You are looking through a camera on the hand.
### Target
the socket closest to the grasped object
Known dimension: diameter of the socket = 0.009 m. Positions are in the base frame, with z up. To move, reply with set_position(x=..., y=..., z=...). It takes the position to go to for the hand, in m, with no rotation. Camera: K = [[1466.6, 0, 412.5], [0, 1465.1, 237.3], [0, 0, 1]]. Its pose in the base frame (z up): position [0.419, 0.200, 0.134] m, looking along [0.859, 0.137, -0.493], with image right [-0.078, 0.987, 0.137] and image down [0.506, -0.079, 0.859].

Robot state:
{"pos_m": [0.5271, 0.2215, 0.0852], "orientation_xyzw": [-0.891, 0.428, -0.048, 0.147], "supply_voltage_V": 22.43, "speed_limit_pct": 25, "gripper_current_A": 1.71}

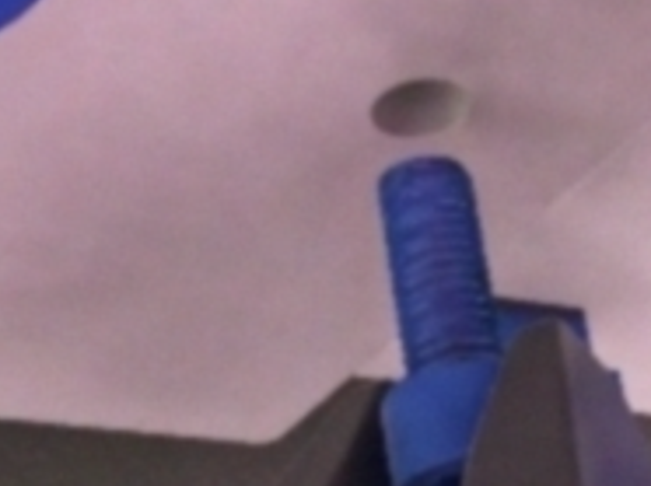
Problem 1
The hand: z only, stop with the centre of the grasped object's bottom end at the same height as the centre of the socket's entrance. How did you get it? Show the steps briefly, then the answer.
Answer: Now at [0.5271, 0.2215, 0.0852]
Move by [0.0000, 0.0000, -0.0091]
x: 0.5271 + 0.0000 = 0.5271
y: 0.2215 + 0.0000 = 0.2215
z: 0.0852 - 0.0091 = 0.0761
Answer: set_position(x=0.5271, y=0.2215, z=0.0761)
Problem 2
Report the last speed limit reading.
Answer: 25%
